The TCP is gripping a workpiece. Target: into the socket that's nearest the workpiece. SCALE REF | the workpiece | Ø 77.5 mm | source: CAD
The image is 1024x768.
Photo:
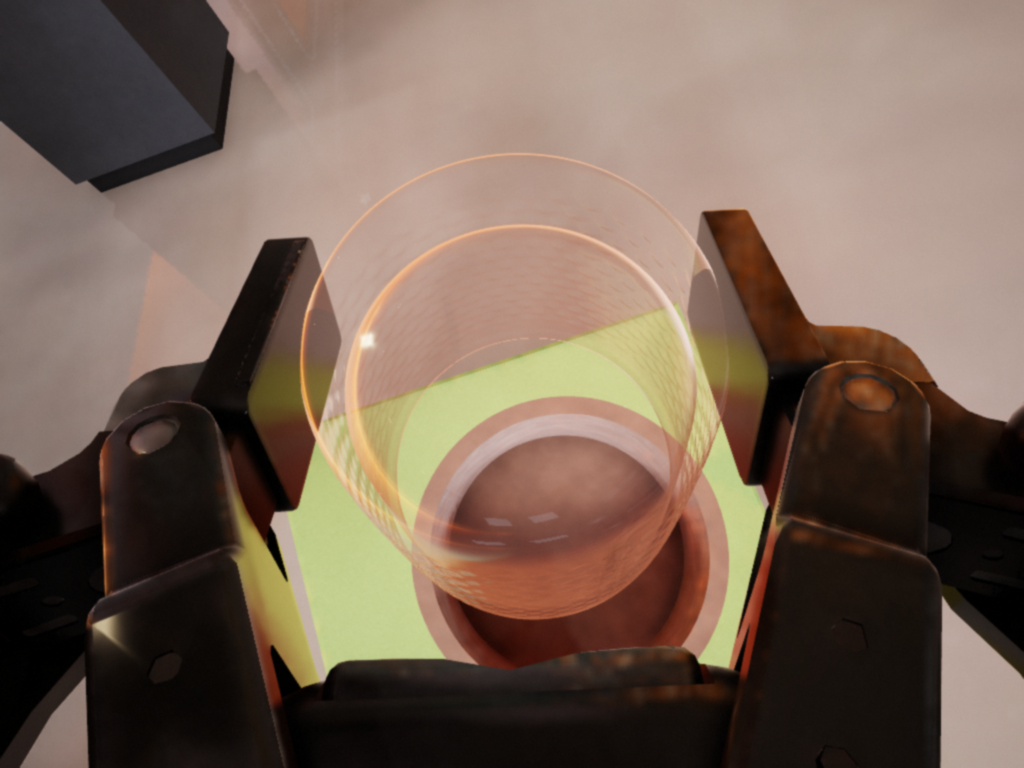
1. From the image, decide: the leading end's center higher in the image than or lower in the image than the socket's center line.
Higher
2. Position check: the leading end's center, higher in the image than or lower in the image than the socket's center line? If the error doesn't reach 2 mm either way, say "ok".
Higher
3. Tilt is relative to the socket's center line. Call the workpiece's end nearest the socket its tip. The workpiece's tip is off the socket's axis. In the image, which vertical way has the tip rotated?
Down
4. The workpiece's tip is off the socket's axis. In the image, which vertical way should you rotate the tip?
Up
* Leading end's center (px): (532, 466)
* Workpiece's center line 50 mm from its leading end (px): (524, 415)
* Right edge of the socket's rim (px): (709, 550)
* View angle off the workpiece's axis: 12°
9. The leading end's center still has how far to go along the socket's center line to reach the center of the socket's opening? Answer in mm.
Hard to tell when looking along the axis: probably 4 to 25 mm. A look from the side would settle it.
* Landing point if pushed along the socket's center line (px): (533, 472)
